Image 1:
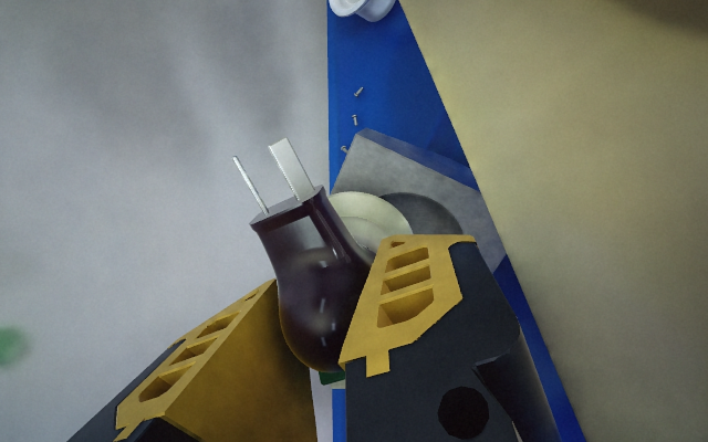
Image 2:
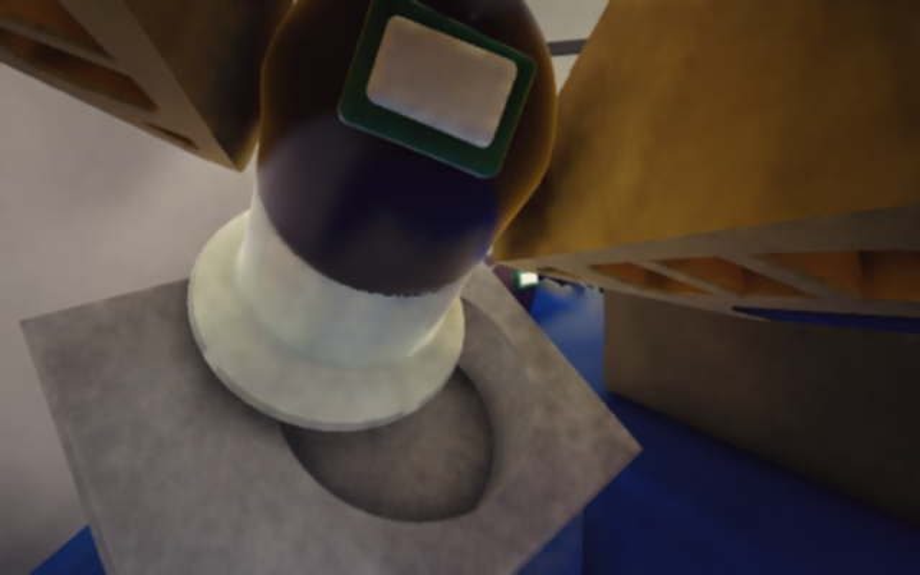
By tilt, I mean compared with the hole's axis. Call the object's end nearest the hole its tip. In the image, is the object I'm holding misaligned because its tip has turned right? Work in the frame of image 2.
No
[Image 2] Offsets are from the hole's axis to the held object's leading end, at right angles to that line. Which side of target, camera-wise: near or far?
Far.
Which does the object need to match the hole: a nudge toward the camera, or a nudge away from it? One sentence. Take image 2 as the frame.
It needs a nudge toward the camera.
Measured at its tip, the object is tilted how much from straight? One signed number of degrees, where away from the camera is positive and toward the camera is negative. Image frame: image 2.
+4°
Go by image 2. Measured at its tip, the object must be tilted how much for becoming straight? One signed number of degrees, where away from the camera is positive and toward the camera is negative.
-4°
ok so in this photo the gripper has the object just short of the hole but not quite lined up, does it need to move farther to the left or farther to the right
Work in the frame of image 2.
farther to the right
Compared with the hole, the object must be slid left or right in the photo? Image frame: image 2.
Right
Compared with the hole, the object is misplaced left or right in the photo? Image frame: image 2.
Left
